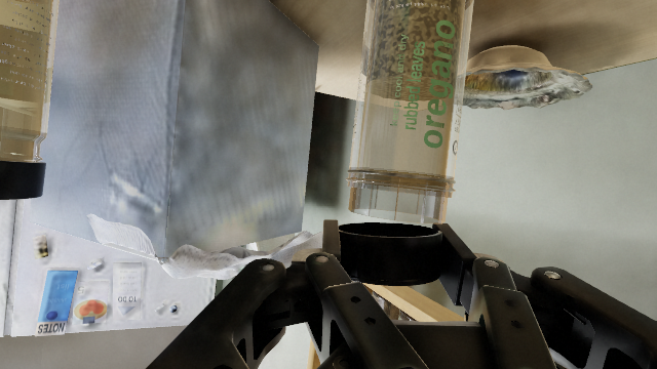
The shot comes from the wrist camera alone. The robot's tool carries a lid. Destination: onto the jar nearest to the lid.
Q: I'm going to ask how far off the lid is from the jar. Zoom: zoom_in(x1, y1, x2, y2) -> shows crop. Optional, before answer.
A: zoom_in(310, 140, 480, 310)
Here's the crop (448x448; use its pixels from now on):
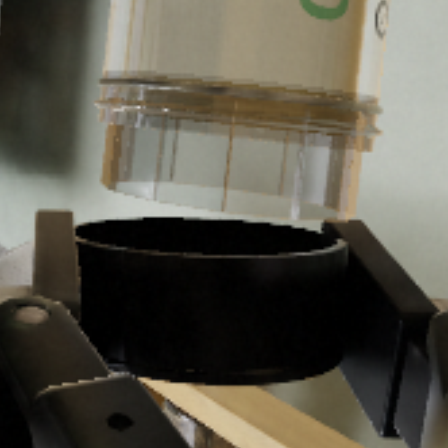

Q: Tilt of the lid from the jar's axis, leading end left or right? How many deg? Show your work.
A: Leading end at (201, 234)
10 mm back along its center line: (200, 289)
If it were straight, that would be at (194, 289)
The difference has a component of 5.3 px right
At about 5.66 px/mm, that's 5.3 / 5.66 = 0.9 mm
Its back end leans asin(0.9 / 10) = 5° that way, so its leading end points left
=> 5° left
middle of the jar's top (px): (224, 199)
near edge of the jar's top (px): (224, 212)
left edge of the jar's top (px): (101, 183)
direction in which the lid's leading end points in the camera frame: [0.01, -1.00, -0.01]
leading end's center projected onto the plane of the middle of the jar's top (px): (205, 195)
